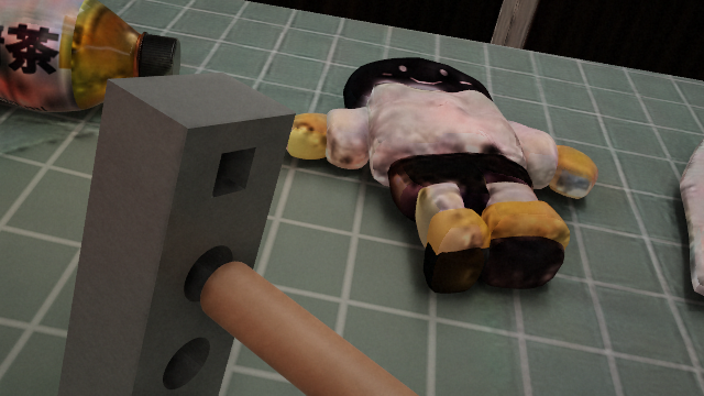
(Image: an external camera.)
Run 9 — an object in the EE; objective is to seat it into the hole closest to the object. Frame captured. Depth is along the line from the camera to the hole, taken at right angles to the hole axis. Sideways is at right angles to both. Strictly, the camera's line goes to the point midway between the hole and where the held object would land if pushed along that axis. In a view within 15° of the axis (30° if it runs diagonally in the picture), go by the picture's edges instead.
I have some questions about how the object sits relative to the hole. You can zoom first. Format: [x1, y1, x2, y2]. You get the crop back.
[160, 156, 400, 396]
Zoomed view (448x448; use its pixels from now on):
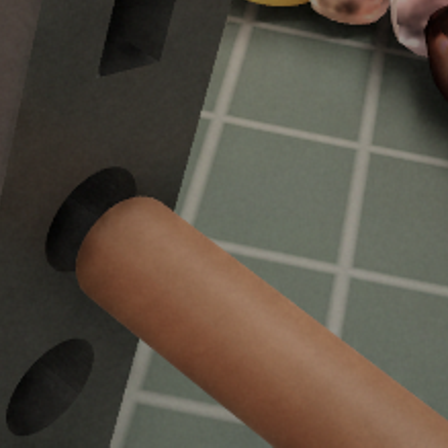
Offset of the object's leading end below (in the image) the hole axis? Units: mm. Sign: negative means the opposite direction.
0.4
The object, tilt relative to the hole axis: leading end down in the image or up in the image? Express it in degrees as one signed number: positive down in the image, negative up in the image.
-2
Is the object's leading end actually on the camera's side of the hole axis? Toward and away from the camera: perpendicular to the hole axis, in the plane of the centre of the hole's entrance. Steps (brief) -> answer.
Leading end at (106, 234), hole at (92, 219)
Gap along the axis ≈ 2.3 mm
Pushed straight in, it lands at (95, 226)
Its miss has a component of 6.3 px away from the camera
Scale that way ≈ 3.93 px/mm
Offset = 6.3 / 3.93 = 1.6 mm
Final answer: No
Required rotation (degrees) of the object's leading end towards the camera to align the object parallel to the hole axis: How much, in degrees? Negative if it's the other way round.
-5
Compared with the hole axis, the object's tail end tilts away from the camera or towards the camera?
Away
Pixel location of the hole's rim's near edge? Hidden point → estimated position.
(65, 199)
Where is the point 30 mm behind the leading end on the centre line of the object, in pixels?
(272, 365)
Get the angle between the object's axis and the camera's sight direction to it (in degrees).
64 degrees
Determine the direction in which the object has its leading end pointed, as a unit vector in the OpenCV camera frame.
[-0.78, -0.51, 0.37]
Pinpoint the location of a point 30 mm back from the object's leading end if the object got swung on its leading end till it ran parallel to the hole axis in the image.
(270, 355)
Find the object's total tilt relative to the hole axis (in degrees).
5 degrees
